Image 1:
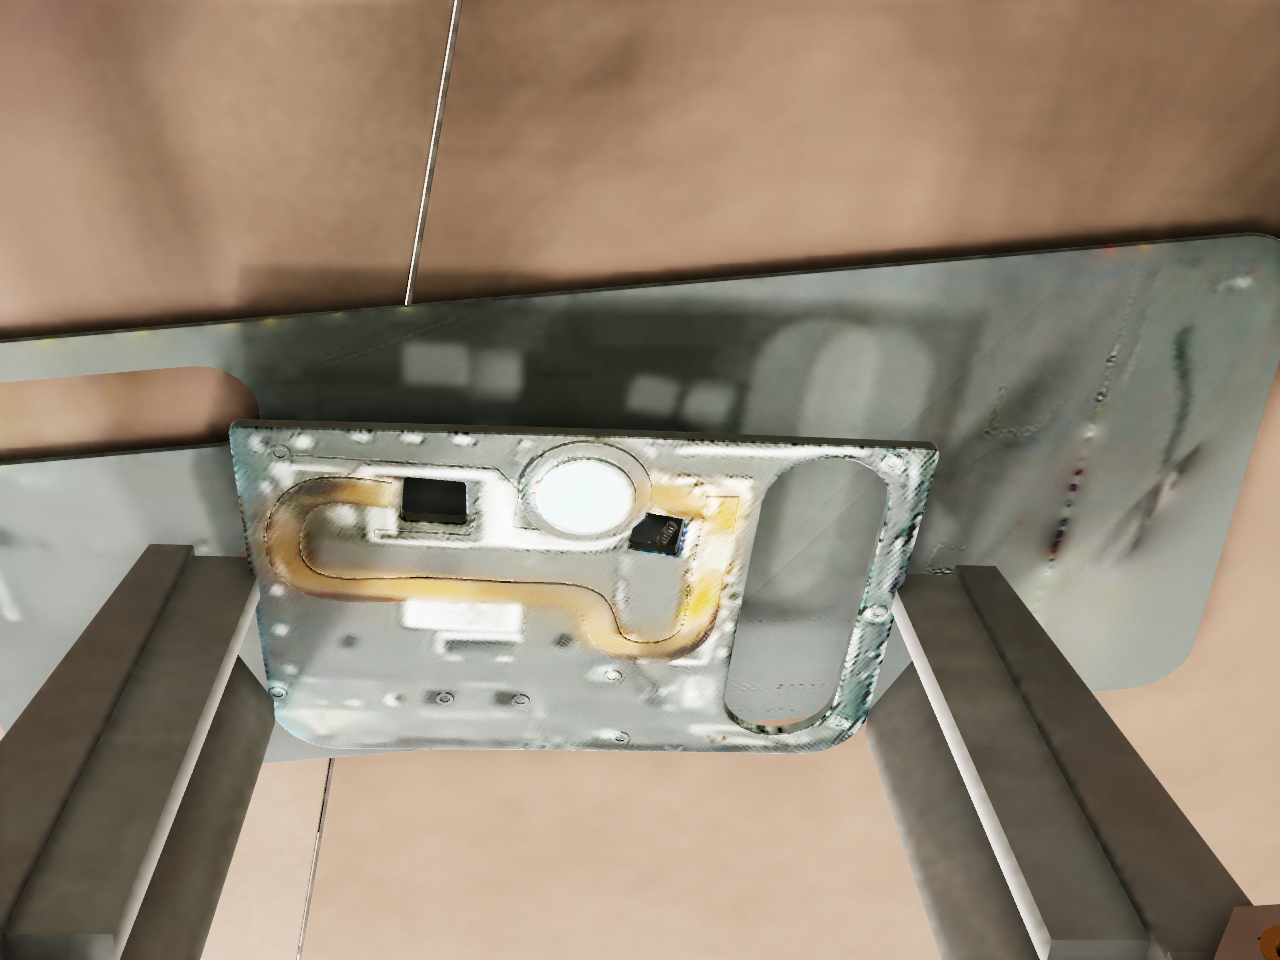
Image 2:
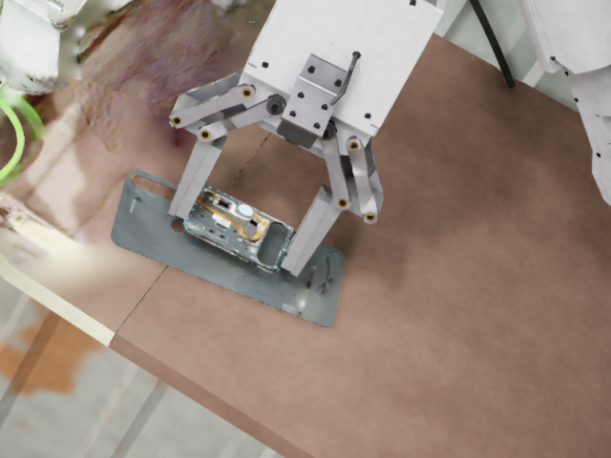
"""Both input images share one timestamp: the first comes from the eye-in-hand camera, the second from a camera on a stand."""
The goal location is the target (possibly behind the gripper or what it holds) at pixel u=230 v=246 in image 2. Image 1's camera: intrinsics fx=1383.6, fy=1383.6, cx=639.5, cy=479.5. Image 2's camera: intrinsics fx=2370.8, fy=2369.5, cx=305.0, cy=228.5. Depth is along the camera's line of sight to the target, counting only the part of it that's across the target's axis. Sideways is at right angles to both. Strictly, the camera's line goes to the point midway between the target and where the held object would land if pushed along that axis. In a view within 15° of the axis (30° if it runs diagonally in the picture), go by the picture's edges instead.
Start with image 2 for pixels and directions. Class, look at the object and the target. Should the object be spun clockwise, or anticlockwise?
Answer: anticlockwise

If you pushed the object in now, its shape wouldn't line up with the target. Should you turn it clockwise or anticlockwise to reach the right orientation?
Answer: Turn it anticlockwise.

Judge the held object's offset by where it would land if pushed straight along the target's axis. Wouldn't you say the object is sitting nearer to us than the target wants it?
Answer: No

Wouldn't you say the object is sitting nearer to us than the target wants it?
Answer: No

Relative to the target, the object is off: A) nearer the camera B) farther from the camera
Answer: B
